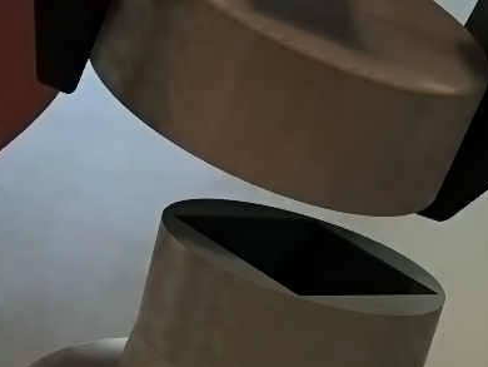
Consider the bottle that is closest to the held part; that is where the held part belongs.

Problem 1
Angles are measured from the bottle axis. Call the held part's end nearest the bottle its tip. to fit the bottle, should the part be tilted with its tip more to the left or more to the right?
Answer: right

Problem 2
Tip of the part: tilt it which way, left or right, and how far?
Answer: 7° to the right

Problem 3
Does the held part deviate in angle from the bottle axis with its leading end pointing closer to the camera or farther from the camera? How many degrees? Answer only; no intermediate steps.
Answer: farther, 8°

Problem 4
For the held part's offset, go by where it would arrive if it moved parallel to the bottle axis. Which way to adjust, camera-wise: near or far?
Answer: Near.

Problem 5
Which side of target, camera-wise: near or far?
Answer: Far.

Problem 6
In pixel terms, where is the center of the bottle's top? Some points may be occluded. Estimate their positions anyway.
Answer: (306, 254)

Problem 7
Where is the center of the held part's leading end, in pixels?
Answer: (269, 113)

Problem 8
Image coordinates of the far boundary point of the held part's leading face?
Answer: (290, 57)

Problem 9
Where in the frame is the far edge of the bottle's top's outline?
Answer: (313, 217)

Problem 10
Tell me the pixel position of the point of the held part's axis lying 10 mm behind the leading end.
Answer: (303, 27)

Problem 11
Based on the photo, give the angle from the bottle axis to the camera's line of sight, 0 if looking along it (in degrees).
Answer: 74°

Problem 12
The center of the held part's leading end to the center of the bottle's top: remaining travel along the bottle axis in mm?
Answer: 11.6 mm

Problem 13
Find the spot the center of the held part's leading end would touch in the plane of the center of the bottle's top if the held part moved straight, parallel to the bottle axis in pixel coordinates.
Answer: (242, 216)
